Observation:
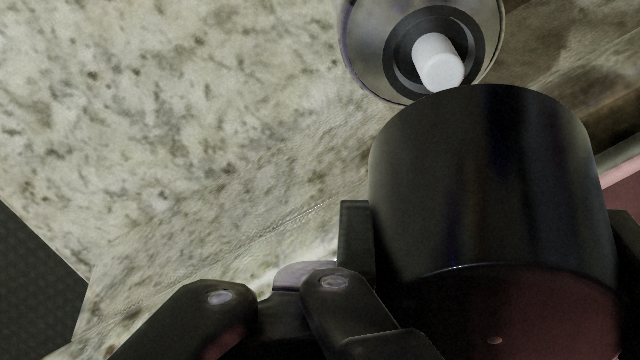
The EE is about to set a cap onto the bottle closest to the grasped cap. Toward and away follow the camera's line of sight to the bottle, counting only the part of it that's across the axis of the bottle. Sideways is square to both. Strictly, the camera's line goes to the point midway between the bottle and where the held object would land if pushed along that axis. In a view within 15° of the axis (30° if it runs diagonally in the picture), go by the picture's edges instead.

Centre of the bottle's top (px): [444, 75]
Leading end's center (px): [476, 165]
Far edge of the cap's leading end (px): [513, 226]
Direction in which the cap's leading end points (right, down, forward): [0.07, -0.74, 0.66]
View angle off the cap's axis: 47.4°
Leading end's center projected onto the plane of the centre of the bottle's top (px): [446, 103]
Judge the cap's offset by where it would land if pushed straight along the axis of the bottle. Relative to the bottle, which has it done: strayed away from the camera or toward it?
away
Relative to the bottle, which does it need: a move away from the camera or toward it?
toward
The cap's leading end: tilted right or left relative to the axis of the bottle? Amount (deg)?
Right, 14.5°
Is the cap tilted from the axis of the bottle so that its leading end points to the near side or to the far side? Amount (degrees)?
Near side, 11.4°
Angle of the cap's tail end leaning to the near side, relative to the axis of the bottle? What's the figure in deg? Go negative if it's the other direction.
-11.4
